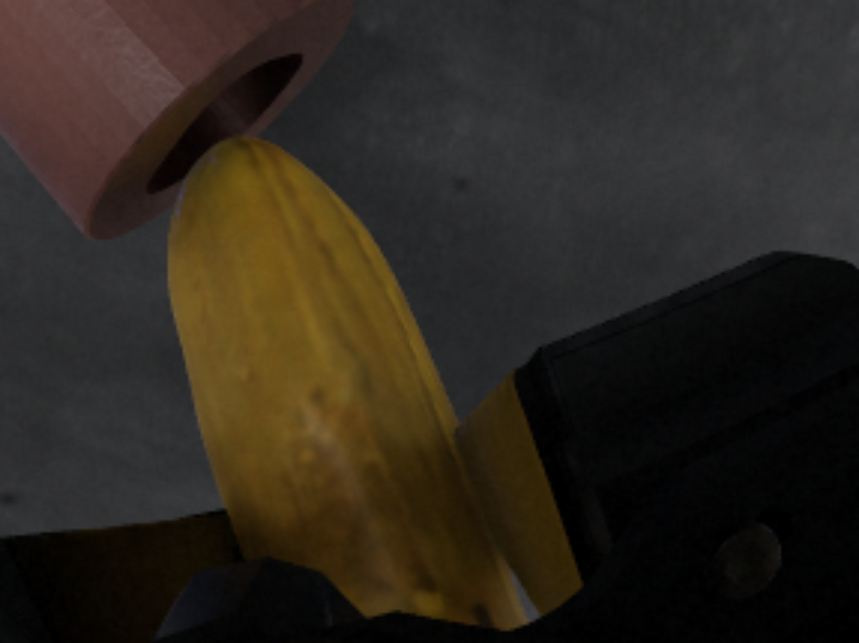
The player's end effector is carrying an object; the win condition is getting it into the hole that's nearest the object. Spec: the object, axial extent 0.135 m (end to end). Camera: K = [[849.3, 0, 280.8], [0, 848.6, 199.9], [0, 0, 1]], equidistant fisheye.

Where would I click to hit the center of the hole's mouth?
(225, 122)
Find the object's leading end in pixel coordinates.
(221, 143)
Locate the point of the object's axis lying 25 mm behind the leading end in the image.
(276, 285)
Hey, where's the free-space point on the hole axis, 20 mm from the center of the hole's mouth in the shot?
(305, 209)
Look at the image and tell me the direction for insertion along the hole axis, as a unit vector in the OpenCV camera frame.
[-0.67, -0.73, 0.10]
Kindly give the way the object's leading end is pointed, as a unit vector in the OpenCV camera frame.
[-0.36, -0.90, 0.25]
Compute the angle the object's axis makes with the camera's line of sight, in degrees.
70°
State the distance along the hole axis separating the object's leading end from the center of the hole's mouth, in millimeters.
3.1 mm
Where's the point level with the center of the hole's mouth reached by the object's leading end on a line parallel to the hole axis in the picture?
(208, 129)
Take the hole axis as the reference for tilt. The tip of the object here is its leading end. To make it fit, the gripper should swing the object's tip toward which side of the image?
Left
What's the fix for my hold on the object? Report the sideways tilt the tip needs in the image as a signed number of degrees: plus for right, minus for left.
-20°
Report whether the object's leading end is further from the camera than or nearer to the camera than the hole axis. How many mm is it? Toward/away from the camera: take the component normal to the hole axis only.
Hard to tell from this view: somewhere between 10.0 mm nearer and 1.0 mm further. I'd look again from closer, or from another side.
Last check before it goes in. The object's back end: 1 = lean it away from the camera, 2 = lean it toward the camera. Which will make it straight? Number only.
1
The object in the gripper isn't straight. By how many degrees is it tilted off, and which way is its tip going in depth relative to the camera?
10°, tip away from the camera
